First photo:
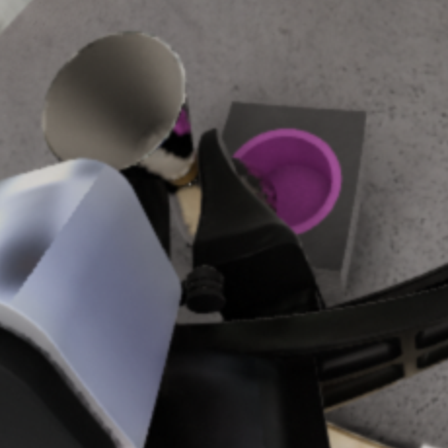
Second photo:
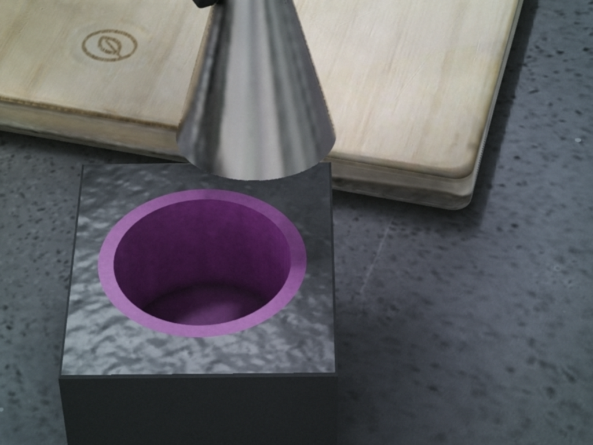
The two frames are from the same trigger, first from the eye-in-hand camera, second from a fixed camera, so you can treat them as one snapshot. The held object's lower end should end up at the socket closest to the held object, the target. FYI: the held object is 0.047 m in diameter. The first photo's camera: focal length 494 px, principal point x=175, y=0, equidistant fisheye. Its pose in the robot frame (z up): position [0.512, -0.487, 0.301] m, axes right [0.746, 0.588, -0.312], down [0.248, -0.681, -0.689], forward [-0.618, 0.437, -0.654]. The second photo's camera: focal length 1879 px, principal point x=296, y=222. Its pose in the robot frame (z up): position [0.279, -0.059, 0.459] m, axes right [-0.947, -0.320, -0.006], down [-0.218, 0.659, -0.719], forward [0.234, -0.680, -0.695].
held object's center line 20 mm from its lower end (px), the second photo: x=254, y=76
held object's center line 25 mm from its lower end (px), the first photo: x=209, y=192
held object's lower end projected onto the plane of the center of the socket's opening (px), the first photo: x=237, y=224
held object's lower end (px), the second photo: x=256, y=134

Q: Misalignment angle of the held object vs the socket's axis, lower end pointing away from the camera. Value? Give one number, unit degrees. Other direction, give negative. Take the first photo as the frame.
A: +6

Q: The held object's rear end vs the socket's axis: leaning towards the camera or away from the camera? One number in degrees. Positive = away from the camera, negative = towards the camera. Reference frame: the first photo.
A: -6
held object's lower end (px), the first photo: x=225, y=206
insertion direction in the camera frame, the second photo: [0.01, 0.72, 0.69]
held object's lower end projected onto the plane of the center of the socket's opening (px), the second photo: x=257, y=197

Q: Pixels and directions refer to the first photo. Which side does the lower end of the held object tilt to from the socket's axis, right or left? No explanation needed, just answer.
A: right

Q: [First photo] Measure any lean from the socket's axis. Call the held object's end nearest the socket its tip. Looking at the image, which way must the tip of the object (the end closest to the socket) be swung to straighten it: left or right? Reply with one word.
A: left

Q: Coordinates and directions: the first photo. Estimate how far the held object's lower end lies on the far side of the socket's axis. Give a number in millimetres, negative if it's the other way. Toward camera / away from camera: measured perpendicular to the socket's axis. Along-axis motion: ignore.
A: -11.3

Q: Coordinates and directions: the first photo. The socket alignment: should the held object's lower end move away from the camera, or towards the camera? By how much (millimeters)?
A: 11.3 mm away
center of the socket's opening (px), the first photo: x=280, y=180
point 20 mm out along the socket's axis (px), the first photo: x=275, y=164
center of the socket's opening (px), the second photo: x=202, y=260
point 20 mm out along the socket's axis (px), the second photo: x=199, y=210

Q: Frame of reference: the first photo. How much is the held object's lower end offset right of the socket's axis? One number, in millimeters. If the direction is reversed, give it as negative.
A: -28.8

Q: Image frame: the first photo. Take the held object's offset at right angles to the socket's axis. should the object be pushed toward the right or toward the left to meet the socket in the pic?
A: toward the right
